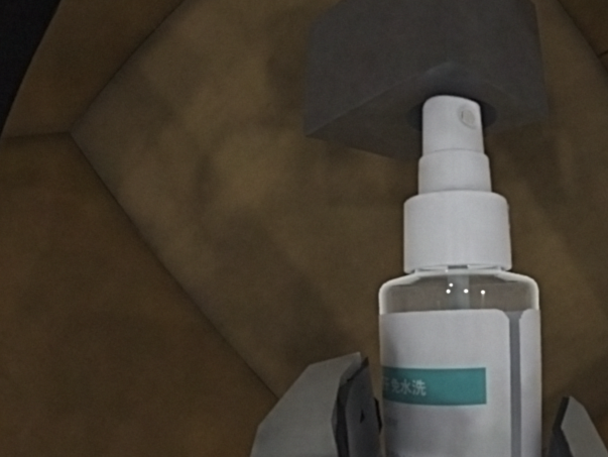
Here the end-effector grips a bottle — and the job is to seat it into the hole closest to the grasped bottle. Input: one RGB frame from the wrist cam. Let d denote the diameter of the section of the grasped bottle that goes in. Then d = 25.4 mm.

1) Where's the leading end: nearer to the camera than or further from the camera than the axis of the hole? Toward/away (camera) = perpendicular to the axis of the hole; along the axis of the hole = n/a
nearer
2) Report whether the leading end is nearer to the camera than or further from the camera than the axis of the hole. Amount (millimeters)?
nearer, 14.8 mm
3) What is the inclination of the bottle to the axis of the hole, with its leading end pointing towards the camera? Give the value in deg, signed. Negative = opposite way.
1.0
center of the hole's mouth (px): (451, 117)
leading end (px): (451, 104)
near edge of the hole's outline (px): (450, 97)
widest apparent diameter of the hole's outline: 93 px
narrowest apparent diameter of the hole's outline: 37 px
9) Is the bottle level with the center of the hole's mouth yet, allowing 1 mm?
no
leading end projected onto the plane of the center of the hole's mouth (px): (450, 94)
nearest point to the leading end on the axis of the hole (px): (452, 126)
